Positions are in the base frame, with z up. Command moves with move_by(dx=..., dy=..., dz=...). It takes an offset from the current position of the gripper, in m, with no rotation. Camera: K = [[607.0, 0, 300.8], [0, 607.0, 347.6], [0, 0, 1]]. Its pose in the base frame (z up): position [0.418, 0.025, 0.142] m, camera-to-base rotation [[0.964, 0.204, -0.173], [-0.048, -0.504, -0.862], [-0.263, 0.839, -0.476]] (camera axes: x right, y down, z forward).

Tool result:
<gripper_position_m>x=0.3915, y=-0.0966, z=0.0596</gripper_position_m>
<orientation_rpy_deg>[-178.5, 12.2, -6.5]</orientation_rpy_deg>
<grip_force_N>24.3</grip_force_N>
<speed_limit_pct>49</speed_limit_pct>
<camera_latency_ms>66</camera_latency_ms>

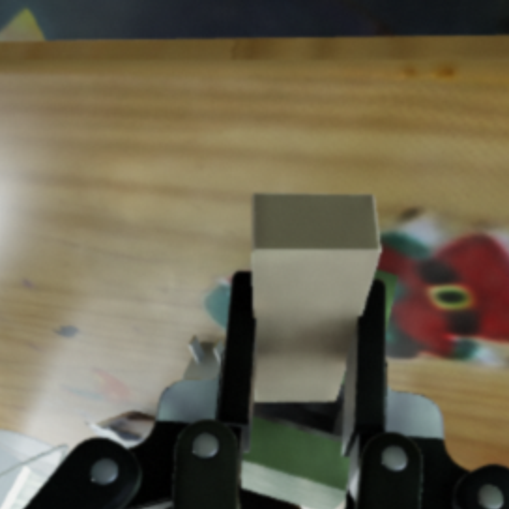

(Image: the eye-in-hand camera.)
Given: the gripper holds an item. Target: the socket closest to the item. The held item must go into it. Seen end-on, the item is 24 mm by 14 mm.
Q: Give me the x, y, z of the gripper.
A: x=0.3915, y=-0.0966, z=0.0596
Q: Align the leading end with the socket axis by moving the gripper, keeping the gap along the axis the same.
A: move_by(dx=0.0060, dy=-0.0014, dz=0.0012)
